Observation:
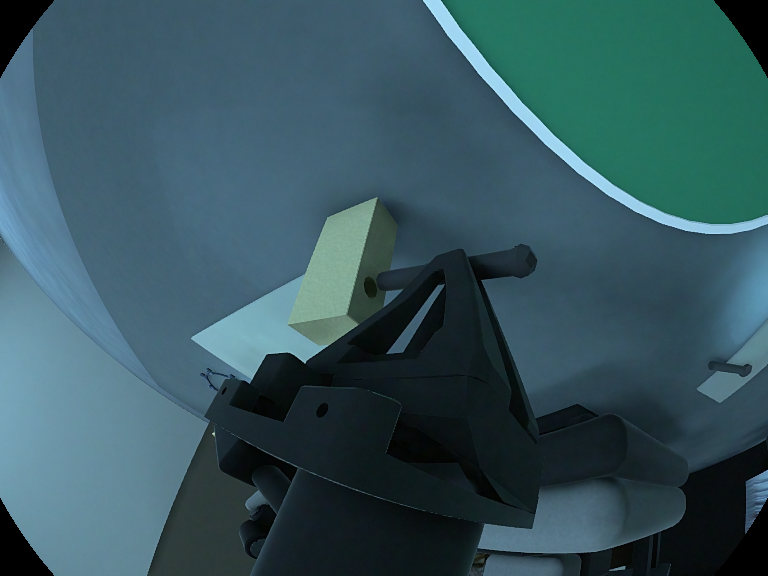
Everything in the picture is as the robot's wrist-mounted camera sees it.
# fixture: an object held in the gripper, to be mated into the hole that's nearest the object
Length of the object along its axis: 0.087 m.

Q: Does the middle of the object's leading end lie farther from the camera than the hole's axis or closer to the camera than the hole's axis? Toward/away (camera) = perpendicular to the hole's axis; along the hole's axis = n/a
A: farther

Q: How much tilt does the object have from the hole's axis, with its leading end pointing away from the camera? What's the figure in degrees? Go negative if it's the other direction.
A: 17

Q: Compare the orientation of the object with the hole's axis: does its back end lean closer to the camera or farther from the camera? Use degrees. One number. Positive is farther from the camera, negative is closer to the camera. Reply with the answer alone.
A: -17
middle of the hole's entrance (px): x=370, y=287
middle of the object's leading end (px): x=383, y=281
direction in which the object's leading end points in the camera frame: [-0.68, 0.09, 0.73]
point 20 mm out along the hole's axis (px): x=401, y=280
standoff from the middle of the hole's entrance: 8.0 mm
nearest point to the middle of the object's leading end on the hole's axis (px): x=382, y=284
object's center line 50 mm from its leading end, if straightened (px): x=469, y=261
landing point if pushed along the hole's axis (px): x=371, y=284
